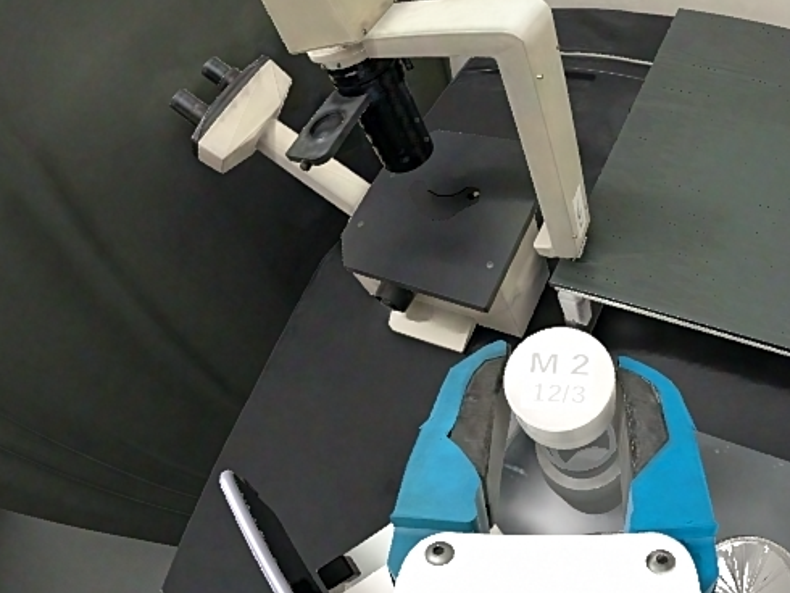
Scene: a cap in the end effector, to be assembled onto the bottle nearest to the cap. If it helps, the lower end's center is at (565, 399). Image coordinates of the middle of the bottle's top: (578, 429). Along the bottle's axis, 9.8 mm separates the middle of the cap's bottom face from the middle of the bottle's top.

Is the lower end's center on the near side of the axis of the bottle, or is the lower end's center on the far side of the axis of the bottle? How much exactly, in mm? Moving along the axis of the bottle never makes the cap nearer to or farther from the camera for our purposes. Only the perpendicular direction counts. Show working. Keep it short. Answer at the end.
Lower end at (565, 399), bottle at (578, 429)
Gap along the axis ≈ 9.8 mm
Pushed straight on, it lands at (567, 406)
Its miss has a component of 26.1 px to the far side
Scale that way ≈ 2.28 px/mm
Offset = 26.1 / 2.28 = 11.4 mm
So: Far side, 11.4 mm
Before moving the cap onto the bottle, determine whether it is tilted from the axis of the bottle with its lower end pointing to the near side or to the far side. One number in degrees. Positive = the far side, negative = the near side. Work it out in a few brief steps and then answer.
Lower end at (565, 399)
20 mm back along its center line: (560, 383)
If it were straight, that would be at (559, 383)
The difference has a component of 0.3 px to the near side
At about 2.56 px/mm, that's 0.3 / 2.56 = 0.1 mm
Its rear end leans asin(0.1 / 20) = 0° that way
So: 0
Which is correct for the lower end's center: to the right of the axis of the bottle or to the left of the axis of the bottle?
Left
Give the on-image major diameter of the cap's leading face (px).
102 px
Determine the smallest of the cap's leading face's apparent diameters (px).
96 px
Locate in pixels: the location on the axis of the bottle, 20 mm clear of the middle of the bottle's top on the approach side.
(574, 417)
